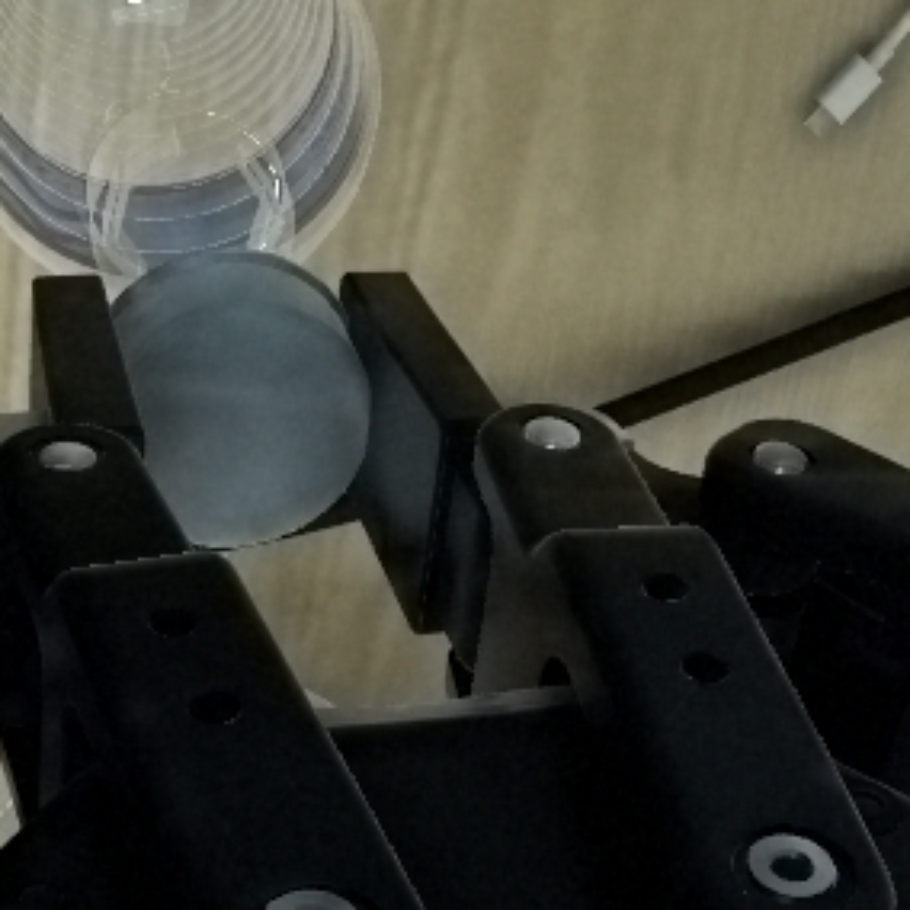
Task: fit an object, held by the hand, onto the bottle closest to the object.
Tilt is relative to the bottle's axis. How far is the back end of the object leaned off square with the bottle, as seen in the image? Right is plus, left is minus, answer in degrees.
5°
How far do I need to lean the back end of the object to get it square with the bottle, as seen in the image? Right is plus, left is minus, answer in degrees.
-5°
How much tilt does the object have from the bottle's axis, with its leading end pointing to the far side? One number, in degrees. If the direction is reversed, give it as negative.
3
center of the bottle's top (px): x=193, y=232
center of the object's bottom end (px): x=220, y=378
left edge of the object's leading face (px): x=82, y=409
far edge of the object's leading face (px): x=241, y=497
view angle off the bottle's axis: 25 degrees
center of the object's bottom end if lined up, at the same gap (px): x=219, y=376
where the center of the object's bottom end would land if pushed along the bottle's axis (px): x=194, y=233
